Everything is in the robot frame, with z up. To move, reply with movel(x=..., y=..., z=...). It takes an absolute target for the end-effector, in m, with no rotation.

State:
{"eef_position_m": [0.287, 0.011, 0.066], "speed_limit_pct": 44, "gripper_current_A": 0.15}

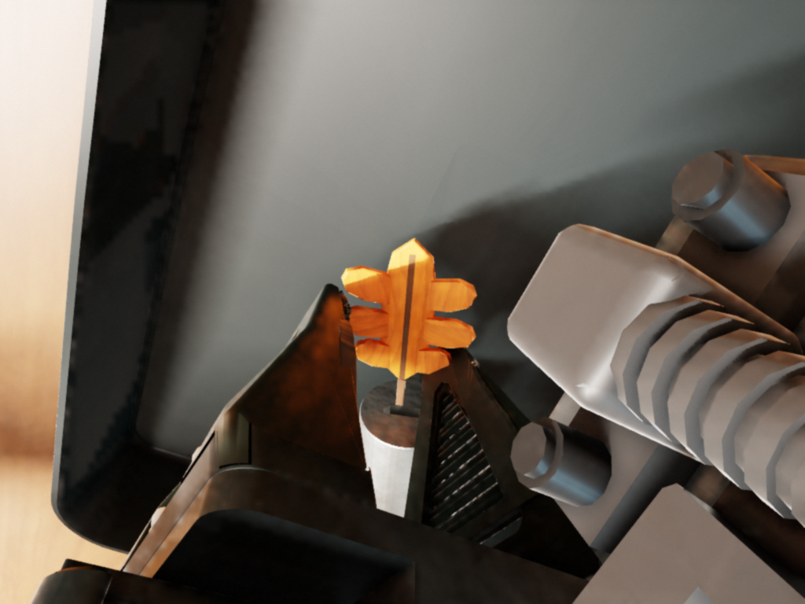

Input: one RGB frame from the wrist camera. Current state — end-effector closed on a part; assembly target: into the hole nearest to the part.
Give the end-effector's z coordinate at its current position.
0.066
